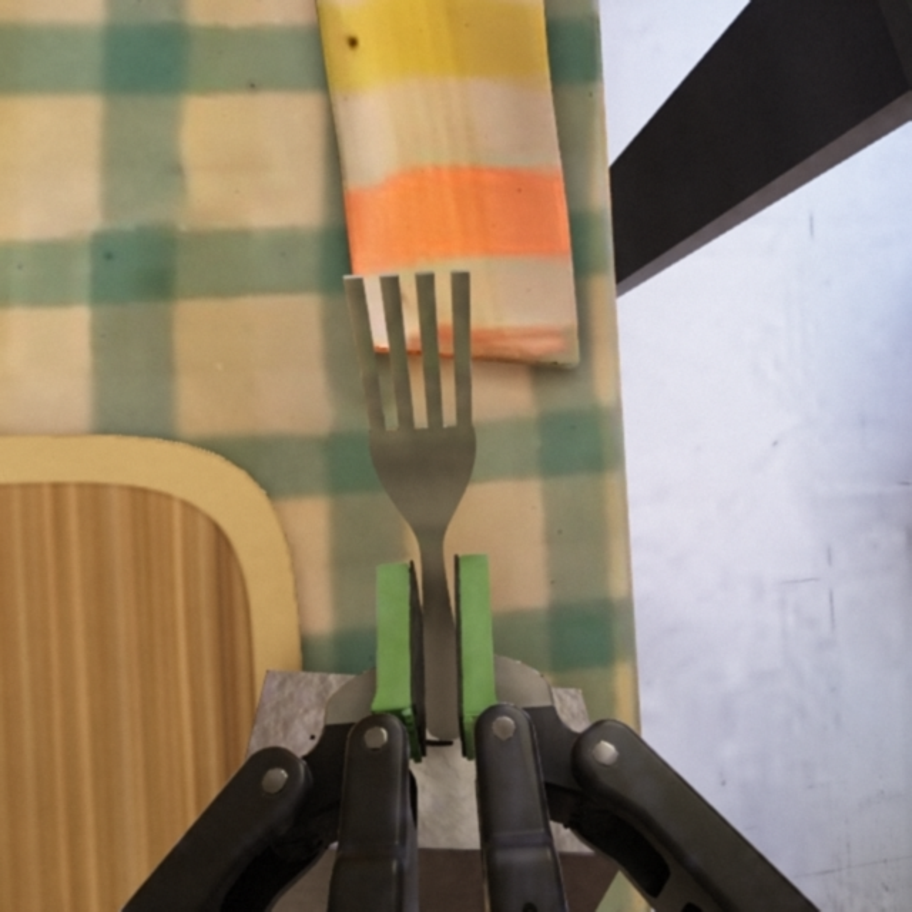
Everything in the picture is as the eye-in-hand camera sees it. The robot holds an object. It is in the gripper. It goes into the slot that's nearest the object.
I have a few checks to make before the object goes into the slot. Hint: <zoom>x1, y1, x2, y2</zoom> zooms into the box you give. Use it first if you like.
<zoom>360, 590, 540, 770</zoom>
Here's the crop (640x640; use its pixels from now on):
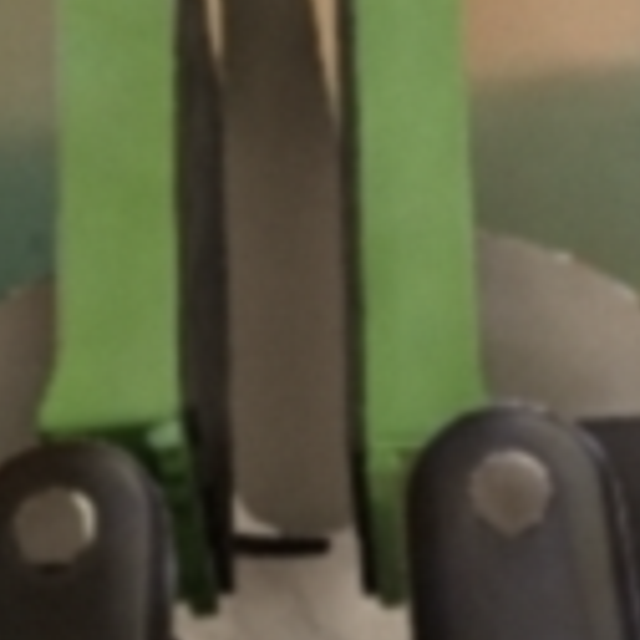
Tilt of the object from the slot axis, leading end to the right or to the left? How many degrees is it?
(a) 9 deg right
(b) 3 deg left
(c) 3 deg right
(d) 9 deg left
a
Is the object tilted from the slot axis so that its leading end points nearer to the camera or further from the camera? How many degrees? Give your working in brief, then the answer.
Leading end at (316, 532)
50 mm back along its center line: (291, 258)
If it were straight, that would be at (409, 172)
The difference has a component of 98.3 px nearer to the camera
At about 9.0 px/mm, that's 98.3 / 9.0 = 10.9 mm
Its rear end leans asin(10.9 / 50) = 13° that way, so its leading end points further from the camera
=> further, 13 deg
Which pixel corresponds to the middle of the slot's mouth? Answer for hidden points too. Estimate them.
(249, 545)
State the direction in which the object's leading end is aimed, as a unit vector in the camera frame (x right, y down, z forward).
[0.03, 0.76, 0.65]
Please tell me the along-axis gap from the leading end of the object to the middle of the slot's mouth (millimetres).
3.2 mm
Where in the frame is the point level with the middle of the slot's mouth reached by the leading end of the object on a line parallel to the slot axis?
(311, 552)
